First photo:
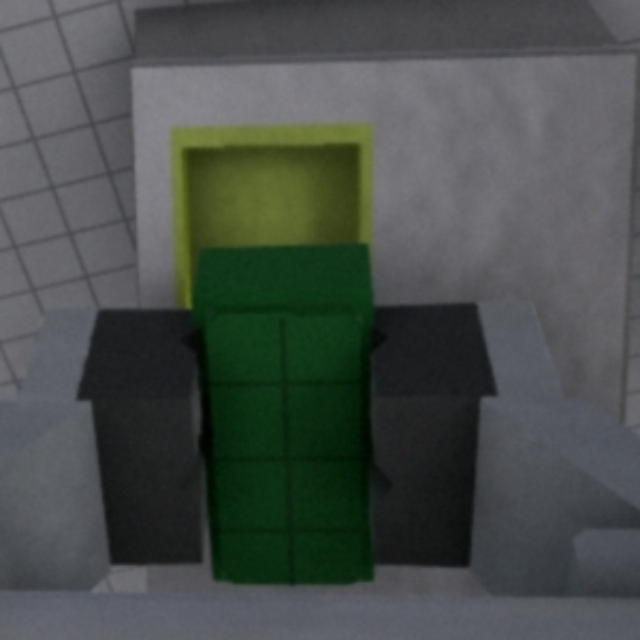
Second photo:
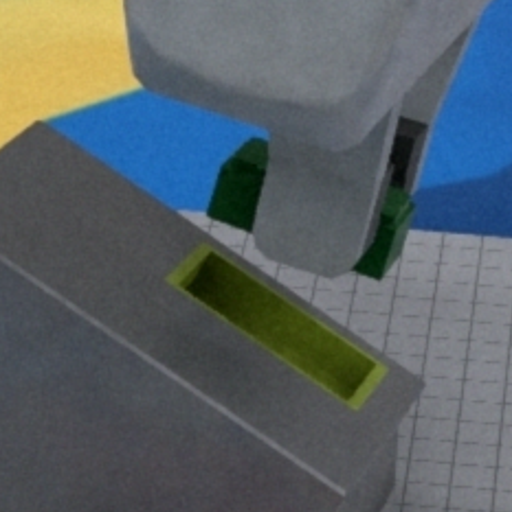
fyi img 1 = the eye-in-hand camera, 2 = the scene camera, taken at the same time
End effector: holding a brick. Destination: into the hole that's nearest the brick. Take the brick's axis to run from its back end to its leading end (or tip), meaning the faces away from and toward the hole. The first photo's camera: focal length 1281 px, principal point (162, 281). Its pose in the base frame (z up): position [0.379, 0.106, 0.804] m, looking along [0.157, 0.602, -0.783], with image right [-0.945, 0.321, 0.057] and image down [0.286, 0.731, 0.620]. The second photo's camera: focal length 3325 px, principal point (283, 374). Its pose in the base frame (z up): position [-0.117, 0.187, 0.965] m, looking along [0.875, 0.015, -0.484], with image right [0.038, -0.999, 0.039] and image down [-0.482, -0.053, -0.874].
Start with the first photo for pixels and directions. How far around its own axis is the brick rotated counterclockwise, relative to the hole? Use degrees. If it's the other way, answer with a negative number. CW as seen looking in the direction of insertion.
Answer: 1
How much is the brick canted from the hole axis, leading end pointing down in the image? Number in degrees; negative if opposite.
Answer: -15
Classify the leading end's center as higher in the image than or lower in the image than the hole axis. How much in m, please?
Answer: Lower, 0.0046 m
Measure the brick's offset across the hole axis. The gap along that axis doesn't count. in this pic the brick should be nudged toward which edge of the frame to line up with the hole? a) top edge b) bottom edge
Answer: a
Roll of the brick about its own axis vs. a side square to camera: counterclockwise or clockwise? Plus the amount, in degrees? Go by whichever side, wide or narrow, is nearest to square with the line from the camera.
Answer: Counterclockwise, 3°
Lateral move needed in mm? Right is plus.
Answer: -1.8 mm
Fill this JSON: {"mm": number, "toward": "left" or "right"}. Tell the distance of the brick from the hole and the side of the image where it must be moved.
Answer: {"mm": 1.8, "toward": "left"}
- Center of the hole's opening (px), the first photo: (272, 304)
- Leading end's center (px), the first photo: (288, 391)
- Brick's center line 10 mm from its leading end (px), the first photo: (287, 449)
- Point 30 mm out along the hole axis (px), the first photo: (268, 383)
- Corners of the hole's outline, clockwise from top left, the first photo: (181, 147), (361, 143), (361, 456), (190, 455)
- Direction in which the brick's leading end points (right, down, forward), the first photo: [0.10, -0.45, 0.89]
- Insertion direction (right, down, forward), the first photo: [0.10, -0.21, 0.97]
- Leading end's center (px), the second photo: (304, 235)
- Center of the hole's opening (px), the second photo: (278, 324)
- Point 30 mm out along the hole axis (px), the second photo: (366, 190)
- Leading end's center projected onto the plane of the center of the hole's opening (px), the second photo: (253, 312)
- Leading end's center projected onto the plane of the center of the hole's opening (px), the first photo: (288, 344)
